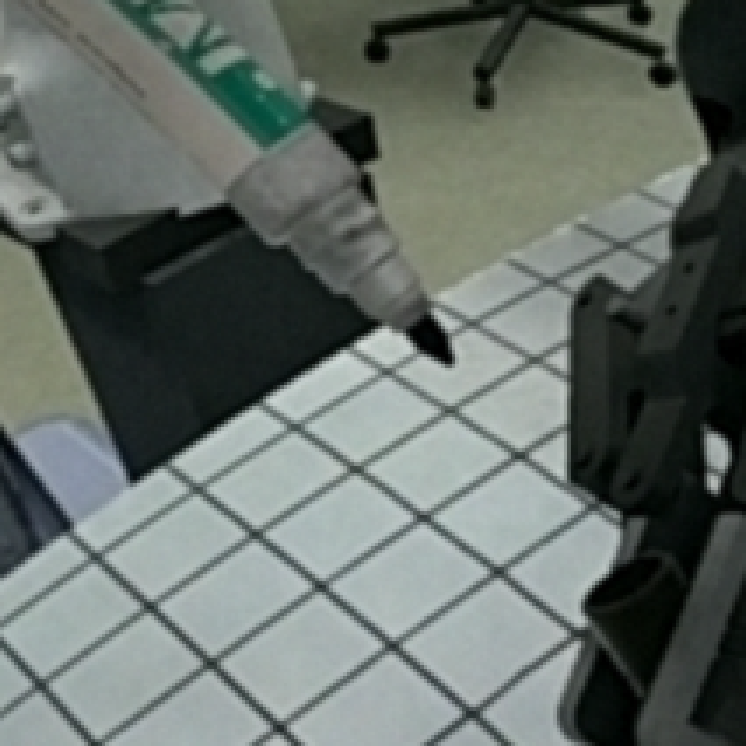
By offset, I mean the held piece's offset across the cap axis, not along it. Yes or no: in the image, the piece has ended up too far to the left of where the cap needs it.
Yes
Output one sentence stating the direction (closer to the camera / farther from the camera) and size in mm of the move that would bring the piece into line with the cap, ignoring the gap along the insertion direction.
Move it 2.8 mm farther from the camera.
